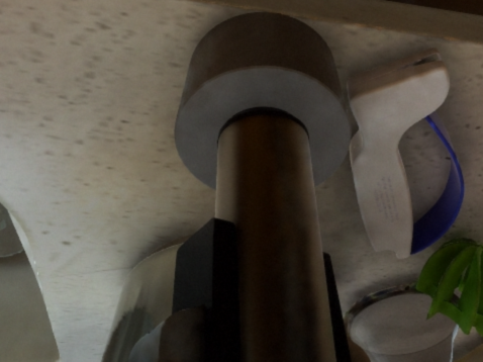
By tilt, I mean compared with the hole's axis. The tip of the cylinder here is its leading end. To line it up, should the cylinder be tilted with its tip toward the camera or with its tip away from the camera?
Tilt it 11° with its tip away from the camera.
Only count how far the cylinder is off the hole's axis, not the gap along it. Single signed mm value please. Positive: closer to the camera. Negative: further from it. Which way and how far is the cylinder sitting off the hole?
17.6
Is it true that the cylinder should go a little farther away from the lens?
Yes
